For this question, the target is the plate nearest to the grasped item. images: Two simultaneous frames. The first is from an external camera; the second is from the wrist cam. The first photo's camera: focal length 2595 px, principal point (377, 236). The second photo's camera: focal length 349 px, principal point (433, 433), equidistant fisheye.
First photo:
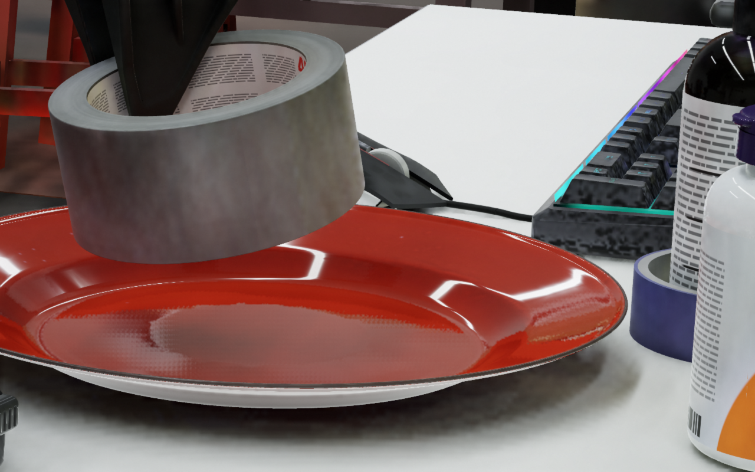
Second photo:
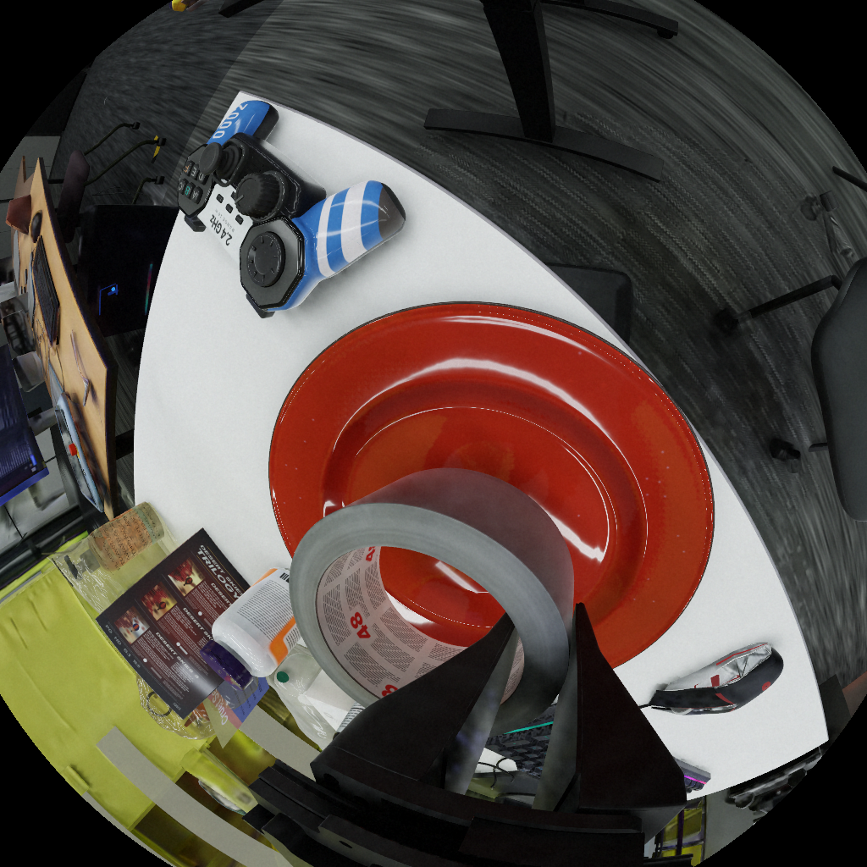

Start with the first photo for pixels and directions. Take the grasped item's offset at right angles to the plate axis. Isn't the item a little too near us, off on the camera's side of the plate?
Yes
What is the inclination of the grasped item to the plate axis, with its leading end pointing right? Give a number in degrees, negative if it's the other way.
11
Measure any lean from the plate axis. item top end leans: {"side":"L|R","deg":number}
{"side":"L","deg":11}
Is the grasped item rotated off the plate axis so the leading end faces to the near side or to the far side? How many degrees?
8° to the far side
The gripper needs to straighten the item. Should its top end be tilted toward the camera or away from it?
away
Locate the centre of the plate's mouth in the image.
(261, 278)
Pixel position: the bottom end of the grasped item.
(219, 205)
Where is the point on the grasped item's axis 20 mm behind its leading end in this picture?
(209, 152)
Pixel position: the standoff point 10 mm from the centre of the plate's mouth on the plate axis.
(262, 251)
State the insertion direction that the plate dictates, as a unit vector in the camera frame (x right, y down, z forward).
[-0.05, 0.97, 0.23]
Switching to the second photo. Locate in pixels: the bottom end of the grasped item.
(454, 581)
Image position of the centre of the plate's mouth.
(461, 566)
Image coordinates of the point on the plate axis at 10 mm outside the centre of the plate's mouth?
(456, 579)
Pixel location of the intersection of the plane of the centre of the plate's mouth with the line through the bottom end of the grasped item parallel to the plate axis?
(470, 545)
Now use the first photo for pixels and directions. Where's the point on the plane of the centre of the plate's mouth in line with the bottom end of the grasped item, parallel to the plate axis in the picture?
(216, 278)
